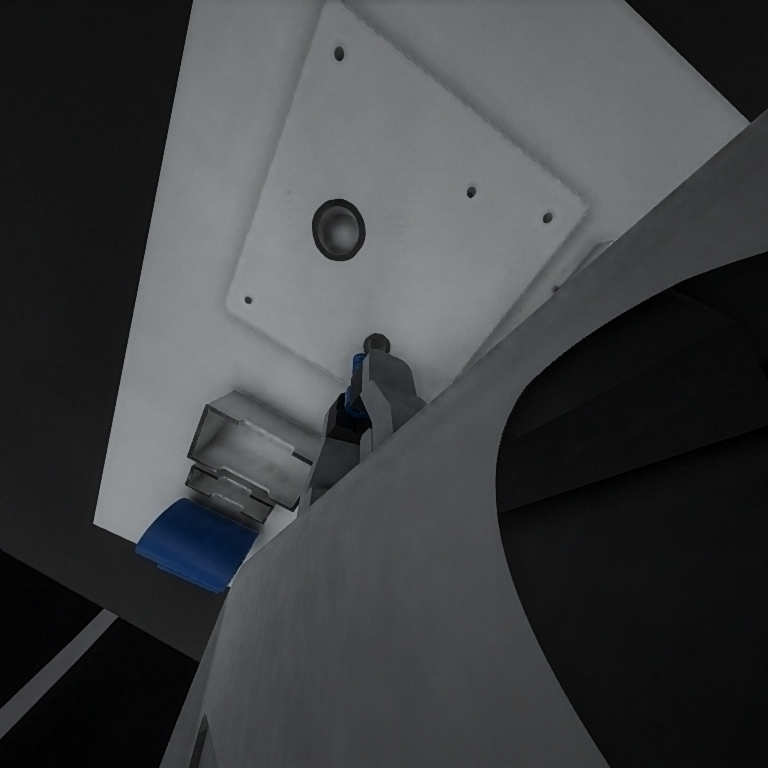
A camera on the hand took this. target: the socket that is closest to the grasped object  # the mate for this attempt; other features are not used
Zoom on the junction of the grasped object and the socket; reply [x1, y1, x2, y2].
[320, 290, 420, 390]
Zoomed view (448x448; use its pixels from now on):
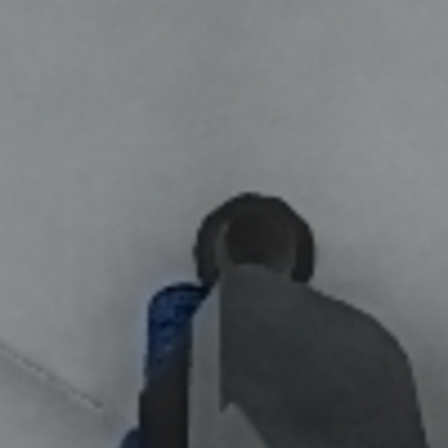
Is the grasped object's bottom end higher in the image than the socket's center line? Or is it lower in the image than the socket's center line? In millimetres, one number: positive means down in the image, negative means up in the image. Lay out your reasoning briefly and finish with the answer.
Leading end at [187, 312], socket at [253, 255]
Gap along the axis ≈ 3.8 mm
Pushed straight in, it lands at [193, 304]
Its miss has a component of 49.8 px down in the image
Scale that way ≈ 9.33 px/mm
Offset = 49.8 / 9.33 = 5.3 mm
Answer: +5.3
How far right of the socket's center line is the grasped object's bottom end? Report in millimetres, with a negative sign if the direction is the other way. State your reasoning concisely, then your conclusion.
Leading end at [187, 312], socket at [253, 255]
Gap along the axis ≈ 3.8 mm
Pushed straight in, it lands at [193, 304]
Its miss has a component of 61.4 px left
Scale that way ≈ 9.36 px/mm
Offset = 61.4 / 9.36 = 6.6 mm
Answer: -6.6
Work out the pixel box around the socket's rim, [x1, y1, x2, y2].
[212, 214, 295, 296]
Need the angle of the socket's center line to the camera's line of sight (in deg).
12 degrees
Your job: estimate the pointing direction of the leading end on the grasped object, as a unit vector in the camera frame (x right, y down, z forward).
[-0.06, -0.72, 0.69]
